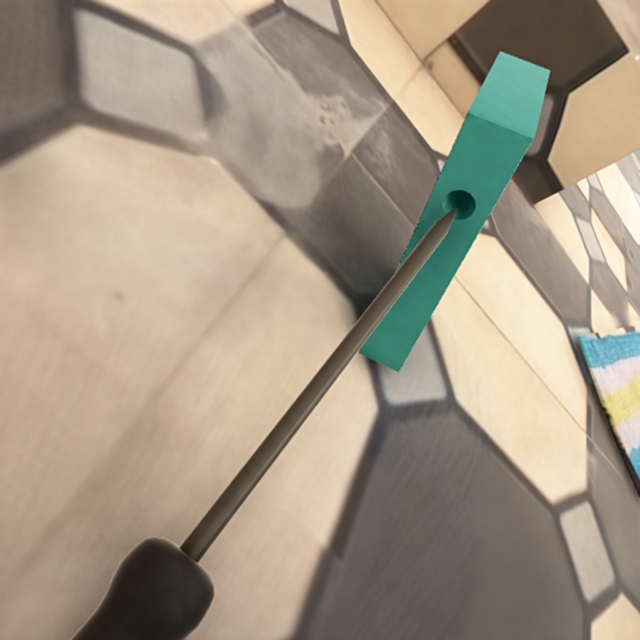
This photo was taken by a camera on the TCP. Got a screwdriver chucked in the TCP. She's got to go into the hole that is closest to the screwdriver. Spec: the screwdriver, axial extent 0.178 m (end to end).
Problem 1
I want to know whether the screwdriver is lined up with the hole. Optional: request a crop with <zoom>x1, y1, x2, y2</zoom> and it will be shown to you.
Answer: <zoom>380, 170, 490, 280</zoom>
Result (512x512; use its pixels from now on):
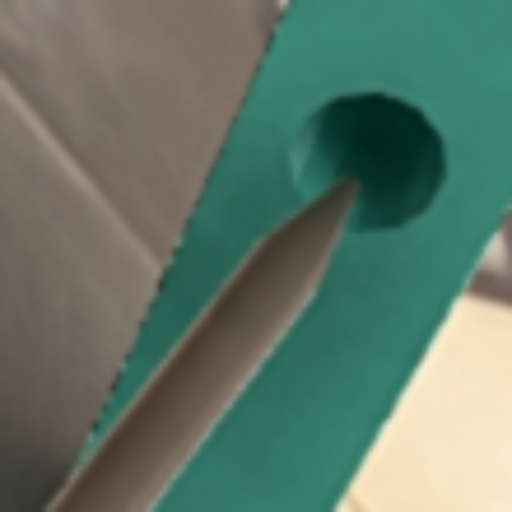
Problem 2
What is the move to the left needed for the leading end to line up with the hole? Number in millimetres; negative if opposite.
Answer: -0.4
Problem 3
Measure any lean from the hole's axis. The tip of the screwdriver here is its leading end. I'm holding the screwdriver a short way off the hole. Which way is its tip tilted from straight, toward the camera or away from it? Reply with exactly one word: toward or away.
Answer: toward
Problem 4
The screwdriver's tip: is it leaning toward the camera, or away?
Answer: toward
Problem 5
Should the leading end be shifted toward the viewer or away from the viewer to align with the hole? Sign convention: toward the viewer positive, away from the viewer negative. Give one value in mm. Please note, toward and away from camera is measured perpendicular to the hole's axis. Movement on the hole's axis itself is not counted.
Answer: -0.5
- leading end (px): x=351, y=183
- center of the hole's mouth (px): x=367, y=163
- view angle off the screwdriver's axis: 46 degrees
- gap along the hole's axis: 3.6 mm
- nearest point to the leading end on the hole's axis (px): x=355, y=192
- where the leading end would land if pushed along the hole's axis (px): x=363, y=154
